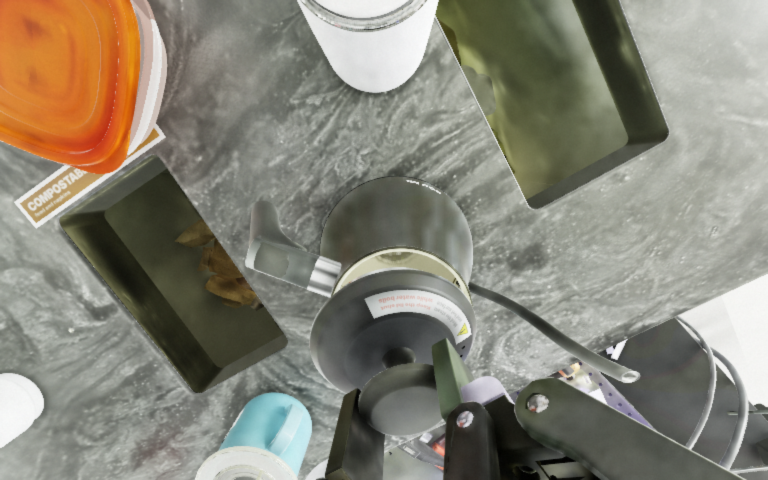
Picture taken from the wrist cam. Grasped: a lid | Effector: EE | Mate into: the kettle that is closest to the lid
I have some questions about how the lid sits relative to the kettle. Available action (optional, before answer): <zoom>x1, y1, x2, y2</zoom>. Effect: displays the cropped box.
<zoom>250, 150, 560, 460</zoom>
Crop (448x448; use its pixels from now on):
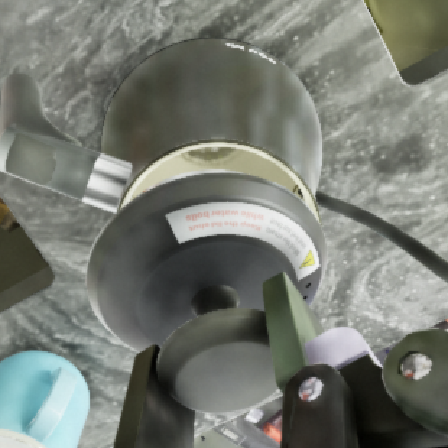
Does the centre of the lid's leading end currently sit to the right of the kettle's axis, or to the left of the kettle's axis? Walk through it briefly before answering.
Leading end at [204, 250], kettle at [217, 241]
Gap along the axis ≈ 14.1 mm
Pushed straight in, it lands at [204, 233]
Its miss has a component of 13.2 px left
Scale that way ≈ 2.59 px/mm
Offset = 13.2 / 2.59 = 5.1 mm
Answer: left
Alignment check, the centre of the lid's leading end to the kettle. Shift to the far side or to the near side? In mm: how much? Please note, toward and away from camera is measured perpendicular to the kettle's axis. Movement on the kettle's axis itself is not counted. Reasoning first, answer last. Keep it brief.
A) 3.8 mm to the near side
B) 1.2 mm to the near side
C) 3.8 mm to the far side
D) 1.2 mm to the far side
Leading end at [204, 250], kettle at [217, 241]
Gap along the axis ≈ 14.1 mm
Pushed straight in, it lands at [204, 233]
Its miss has a component of 9.0 px to the near side
Scale that way ≈ 2.4 px/mm
Offset = 9.0 / 2.4 = 3.8 mm
Answer: C
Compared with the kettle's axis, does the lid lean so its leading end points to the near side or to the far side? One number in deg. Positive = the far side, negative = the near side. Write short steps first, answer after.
Leading end at [204, 250]
30 mm back along its center line: [219, 322]
If it were straight, that would be at [204, 300]
The difference has a component of 25.1 px to the far side
At about 3.06 px/mm, that's 25.1 / 3.06 = 8.2 mm
Its rear end leans asin(8.2 / 30) = 16° that way, so its leading end points to the near side
Answer: -16
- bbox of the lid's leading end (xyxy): [105, 168, 298, 318]
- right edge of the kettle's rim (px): [316, 238]
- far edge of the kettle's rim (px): [221, 328]
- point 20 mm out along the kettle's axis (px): [219, 268]
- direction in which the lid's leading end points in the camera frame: [-0.13, -0.46, 0.88]
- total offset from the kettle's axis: 6.3 mm
